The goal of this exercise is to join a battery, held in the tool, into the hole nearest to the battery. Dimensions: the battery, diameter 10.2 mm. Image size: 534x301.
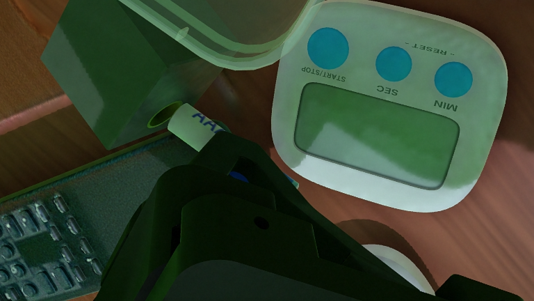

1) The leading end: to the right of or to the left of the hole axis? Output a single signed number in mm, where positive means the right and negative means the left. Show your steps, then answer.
Leading end at (176, 115), hole at (165, 114)
Gap along the axis ≈ 2.0 mm
Pushed straight in, it lands at (172, 110)
Its miss has a component of 8.6 px to the right
Scale that way ≈ 3.18 px/mm
Offset = 8.6 / 3.18 = 2.7 mm
So: 2.7

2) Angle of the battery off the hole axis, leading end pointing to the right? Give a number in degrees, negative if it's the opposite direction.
-16

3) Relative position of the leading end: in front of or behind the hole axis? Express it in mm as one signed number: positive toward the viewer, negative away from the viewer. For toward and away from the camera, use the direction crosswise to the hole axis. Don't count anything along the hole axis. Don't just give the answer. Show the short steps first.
Leading end at (176, 115), hole at (165, 114)
Gap along the axis ≈ 2.0 mm
Pushed straight in, it lands at (172, 110)
Its miss has a component of 1.5 px away from the viewer
Scale that way ≈ 0.92 px/mm
Offset = 1.5 / 0.92 = 1.6 mm
So: -1.6

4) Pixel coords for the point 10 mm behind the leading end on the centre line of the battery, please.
(201, 133)

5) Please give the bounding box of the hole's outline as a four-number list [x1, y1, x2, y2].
[149, 102, 180, 126]

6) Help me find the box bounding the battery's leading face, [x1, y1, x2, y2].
[166, 102, 186, 128]

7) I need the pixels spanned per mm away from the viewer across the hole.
0.9

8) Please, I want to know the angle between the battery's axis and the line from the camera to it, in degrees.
75 deg

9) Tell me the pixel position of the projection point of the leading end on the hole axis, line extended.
(168, 119)

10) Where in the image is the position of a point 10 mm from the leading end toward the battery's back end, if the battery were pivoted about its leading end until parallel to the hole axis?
(195, 140)
